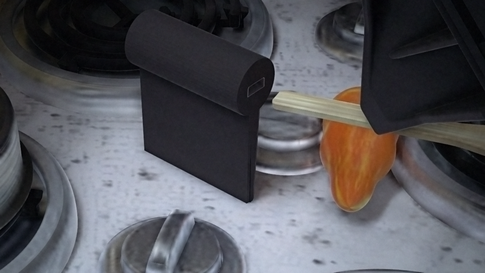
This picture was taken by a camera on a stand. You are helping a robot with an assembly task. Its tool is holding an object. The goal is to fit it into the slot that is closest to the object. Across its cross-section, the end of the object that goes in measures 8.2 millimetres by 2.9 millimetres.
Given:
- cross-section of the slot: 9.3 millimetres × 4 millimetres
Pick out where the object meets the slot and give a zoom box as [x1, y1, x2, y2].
[220, 30, 360, 170]
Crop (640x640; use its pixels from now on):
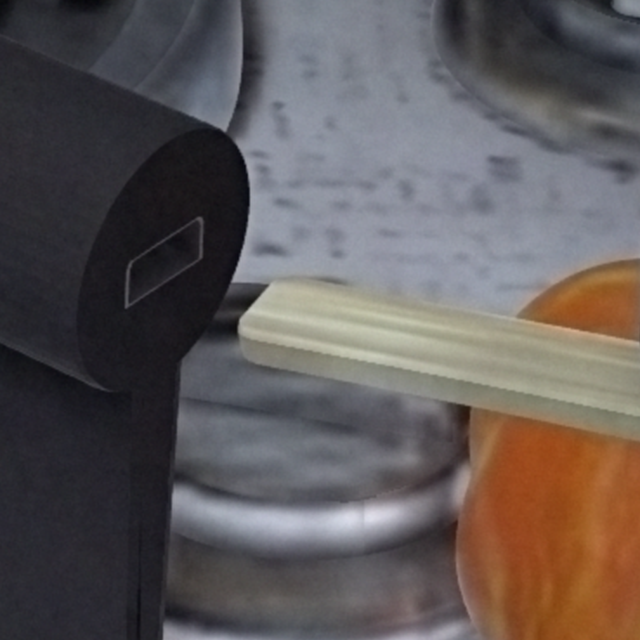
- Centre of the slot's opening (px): (164, 261)
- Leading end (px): (259, 315)
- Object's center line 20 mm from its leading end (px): (479, 357)
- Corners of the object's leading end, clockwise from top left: (282, 271), (289, 300), (237, 359), (230, 329)
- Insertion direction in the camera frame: [-0.78, -0.38, 0.50]
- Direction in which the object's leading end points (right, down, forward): [-0.82, -0.18, 0.54]
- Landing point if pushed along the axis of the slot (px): (140, 261)
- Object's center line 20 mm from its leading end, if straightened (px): (468, 409)
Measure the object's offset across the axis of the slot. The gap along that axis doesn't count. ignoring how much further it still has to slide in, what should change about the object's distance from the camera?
make it farther
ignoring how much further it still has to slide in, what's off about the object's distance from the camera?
it's too close
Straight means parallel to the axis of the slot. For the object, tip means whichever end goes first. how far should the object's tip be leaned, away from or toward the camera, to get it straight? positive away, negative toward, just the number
-3°
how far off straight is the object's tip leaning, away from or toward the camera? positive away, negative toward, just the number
+3°
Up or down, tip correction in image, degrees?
Up 11°
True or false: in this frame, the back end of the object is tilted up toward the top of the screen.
True
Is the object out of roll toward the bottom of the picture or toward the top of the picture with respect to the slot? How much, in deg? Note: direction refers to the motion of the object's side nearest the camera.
10° down
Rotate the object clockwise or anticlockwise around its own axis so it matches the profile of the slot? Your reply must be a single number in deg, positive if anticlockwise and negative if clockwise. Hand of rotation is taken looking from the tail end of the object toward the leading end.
-10
